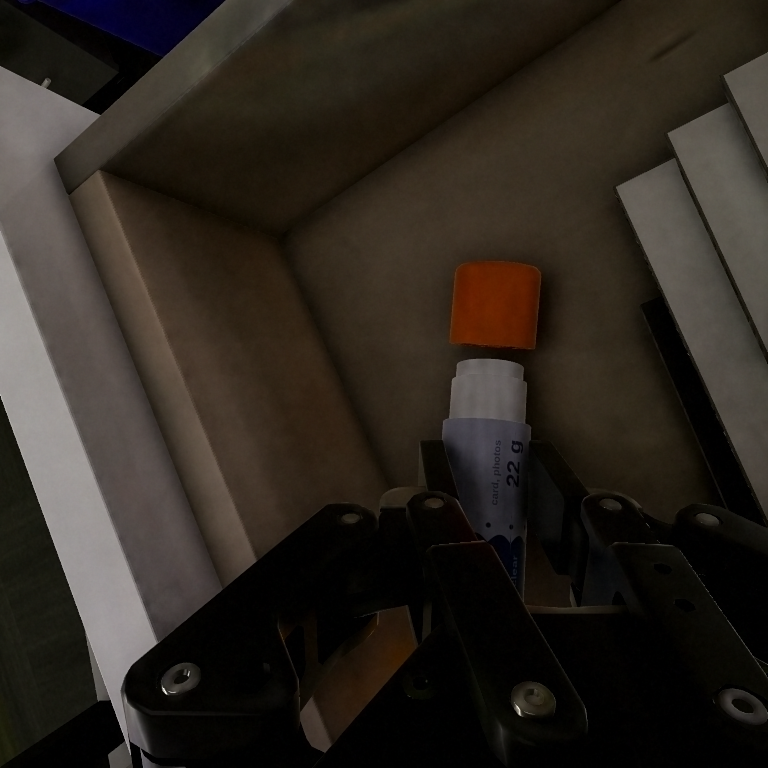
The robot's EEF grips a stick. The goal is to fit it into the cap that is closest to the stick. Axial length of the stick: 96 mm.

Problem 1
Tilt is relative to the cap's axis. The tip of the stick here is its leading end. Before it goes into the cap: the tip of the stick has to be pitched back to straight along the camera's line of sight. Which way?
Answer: Toward the lens
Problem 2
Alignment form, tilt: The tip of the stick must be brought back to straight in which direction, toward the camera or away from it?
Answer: The tip must be brought back 14.4° toward the camera.
